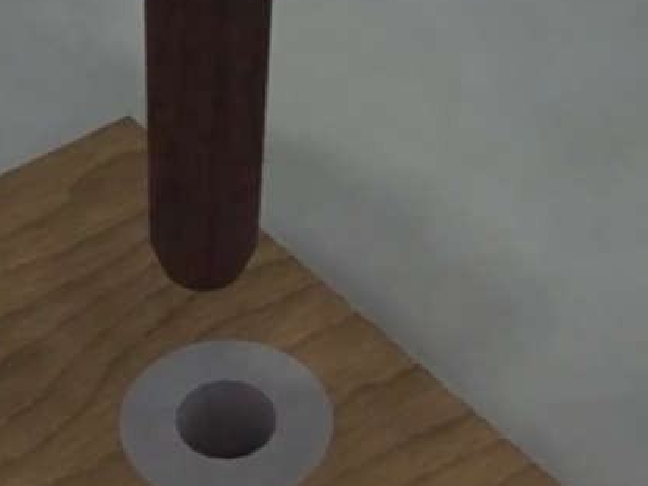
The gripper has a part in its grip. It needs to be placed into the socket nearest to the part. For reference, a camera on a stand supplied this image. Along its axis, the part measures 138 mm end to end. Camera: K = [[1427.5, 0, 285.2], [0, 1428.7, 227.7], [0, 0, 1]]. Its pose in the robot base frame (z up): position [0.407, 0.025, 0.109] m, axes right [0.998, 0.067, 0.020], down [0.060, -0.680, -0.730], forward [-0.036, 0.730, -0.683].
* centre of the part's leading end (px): [203, 261]
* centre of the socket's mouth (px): [226, 418]
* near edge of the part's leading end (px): [204, 296]
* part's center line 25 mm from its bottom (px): [207, 72]
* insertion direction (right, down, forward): [-0.02, 0.73, 0.68]
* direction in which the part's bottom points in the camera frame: [-0.05, 0.69, 0.72]
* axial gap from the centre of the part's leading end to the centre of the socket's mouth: 22.9 mm
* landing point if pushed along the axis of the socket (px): [207, 405]
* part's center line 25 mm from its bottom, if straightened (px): [198, 63]
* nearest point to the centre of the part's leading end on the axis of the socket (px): [224, 274]
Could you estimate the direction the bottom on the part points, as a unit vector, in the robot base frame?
[-0.04, 0.05, -1.00]
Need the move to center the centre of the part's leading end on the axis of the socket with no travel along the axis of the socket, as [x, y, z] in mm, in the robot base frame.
[2.3, -1.7, 0.0]
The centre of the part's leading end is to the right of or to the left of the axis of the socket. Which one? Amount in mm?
left, 2.1 mm
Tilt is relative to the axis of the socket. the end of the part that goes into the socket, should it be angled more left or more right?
right
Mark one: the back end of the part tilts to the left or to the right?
right
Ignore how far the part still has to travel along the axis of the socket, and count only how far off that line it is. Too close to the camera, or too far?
Too far.
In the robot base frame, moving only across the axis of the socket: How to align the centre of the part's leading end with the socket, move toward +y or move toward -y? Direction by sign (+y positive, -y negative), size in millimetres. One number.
-1.7
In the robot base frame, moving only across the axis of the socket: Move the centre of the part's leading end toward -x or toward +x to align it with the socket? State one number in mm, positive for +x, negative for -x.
2.3
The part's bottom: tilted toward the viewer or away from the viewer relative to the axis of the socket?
away
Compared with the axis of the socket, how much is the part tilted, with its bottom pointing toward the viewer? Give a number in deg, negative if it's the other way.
-3
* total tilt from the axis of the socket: 4°
